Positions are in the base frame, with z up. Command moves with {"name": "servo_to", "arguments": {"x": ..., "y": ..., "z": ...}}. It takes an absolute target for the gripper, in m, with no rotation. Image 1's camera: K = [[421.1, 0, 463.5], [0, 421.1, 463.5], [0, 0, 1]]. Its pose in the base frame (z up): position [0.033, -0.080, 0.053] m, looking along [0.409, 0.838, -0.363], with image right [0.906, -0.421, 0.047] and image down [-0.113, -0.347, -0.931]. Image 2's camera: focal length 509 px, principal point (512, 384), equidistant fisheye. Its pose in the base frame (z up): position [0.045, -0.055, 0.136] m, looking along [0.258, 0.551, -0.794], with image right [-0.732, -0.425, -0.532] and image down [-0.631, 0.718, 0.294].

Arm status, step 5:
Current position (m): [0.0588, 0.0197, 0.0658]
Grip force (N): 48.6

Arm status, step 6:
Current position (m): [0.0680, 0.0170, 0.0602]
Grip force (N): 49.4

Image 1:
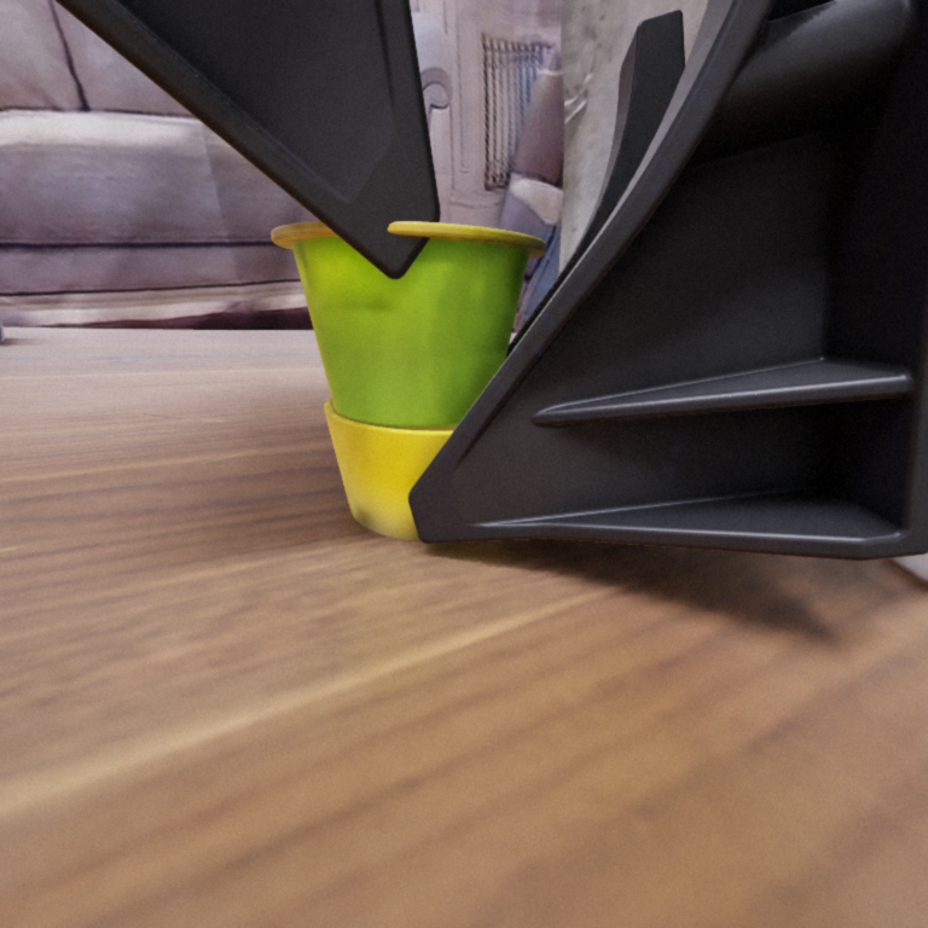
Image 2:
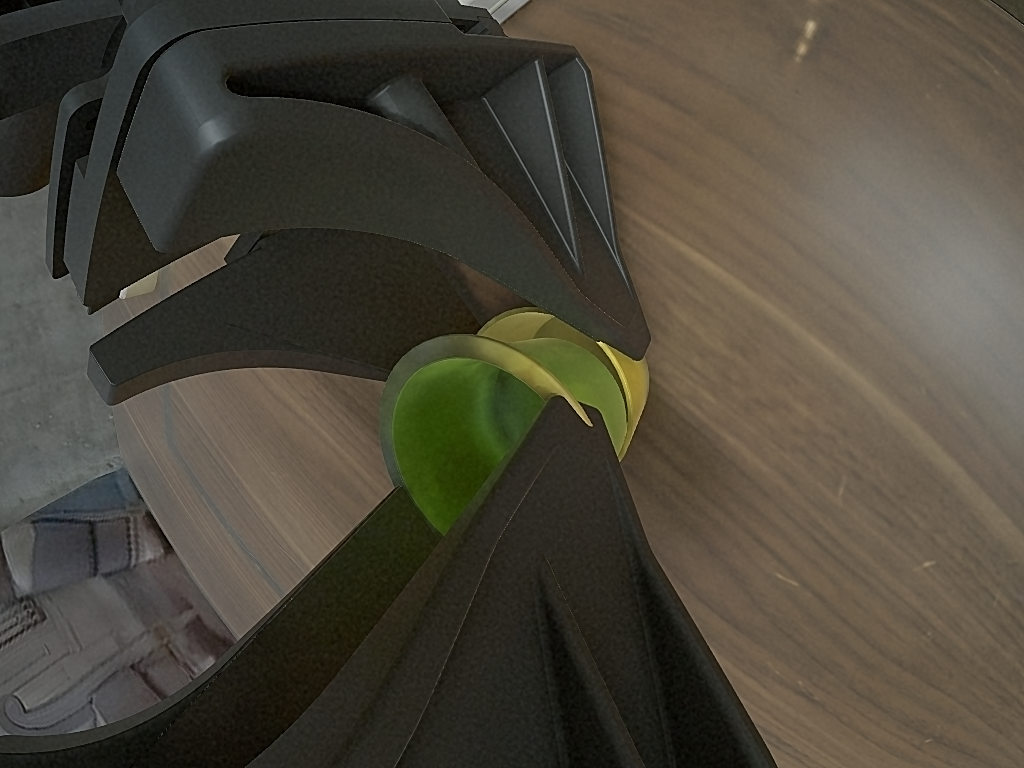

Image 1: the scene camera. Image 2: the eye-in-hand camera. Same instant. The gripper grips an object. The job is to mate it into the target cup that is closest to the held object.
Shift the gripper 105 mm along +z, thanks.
{"name": "servo_to", "arguments": {"x": 0.0680, "y": 0.0170, "z": 0.1652}}
